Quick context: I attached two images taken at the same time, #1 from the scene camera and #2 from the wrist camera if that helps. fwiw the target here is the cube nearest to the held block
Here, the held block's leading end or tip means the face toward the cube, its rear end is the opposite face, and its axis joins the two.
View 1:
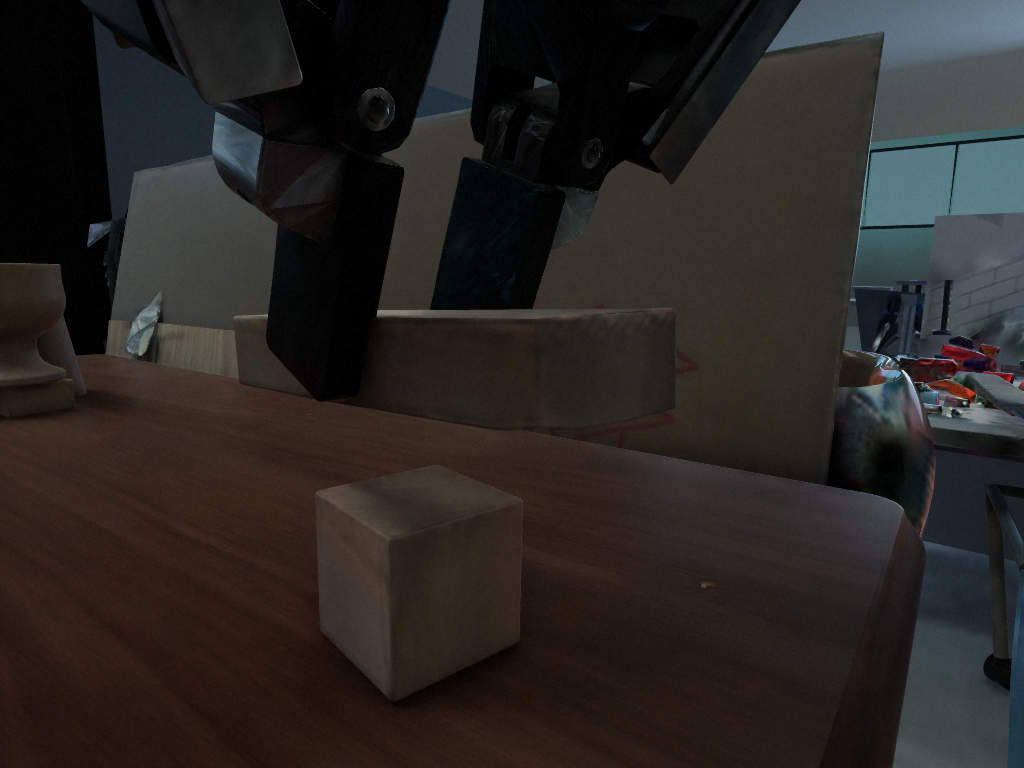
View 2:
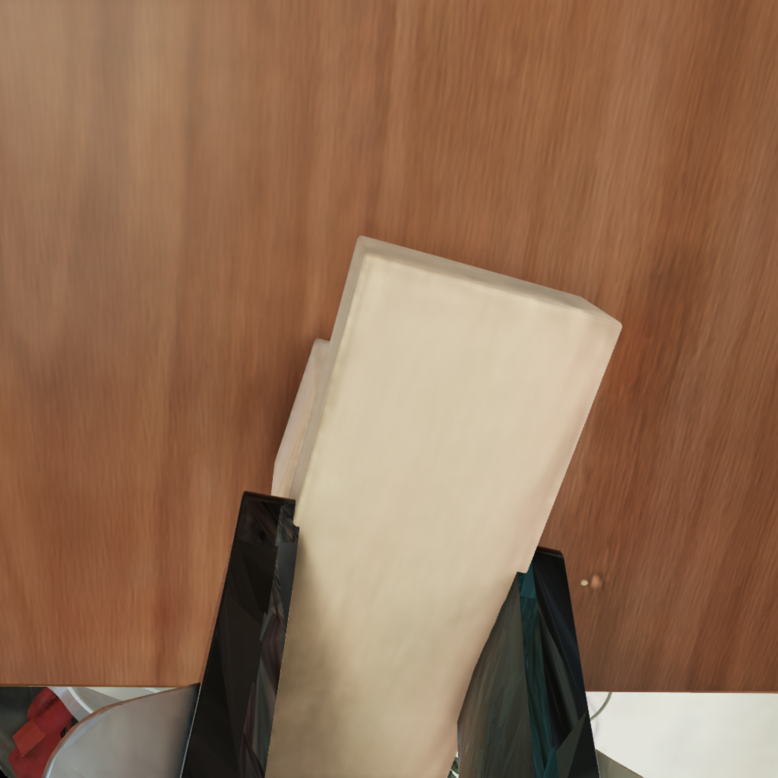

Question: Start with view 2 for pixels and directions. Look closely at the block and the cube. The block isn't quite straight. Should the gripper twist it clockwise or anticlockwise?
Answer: clockwise
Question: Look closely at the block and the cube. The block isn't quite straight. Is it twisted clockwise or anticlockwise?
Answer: anticlockwise
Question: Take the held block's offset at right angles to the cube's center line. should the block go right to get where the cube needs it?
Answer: yes
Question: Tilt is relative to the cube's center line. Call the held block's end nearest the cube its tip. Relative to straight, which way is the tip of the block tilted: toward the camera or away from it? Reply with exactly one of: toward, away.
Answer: away
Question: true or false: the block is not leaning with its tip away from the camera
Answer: false
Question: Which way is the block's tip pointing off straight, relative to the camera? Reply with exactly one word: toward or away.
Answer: away
